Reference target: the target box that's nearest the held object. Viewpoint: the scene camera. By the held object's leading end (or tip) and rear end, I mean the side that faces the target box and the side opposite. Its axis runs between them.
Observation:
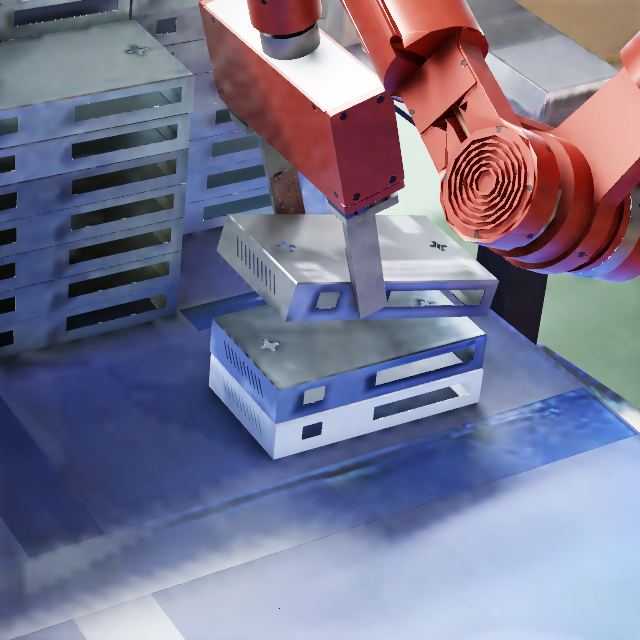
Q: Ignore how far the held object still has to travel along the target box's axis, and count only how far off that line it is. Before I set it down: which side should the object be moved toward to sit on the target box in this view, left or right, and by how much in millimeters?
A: Right, 1.2 millimeters
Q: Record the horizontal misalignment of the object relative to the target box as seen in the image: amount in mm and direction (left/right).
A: 1.2 mm left
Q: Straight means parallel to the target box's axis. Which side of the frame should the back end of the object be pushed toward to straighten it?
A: Left
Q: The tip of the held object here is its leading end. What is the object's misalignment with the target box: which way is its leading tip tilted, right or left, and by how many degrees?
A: Left, 11 degrees
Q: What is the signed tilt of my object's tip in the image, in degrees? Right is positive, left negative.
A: -11°
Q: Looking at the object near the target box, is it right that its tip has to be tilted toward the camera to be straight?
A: No
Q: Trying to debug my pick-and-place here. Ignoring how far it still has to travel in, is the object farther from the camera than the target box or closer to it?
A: Closer
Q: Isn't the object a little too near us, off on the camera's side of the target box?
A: Yes
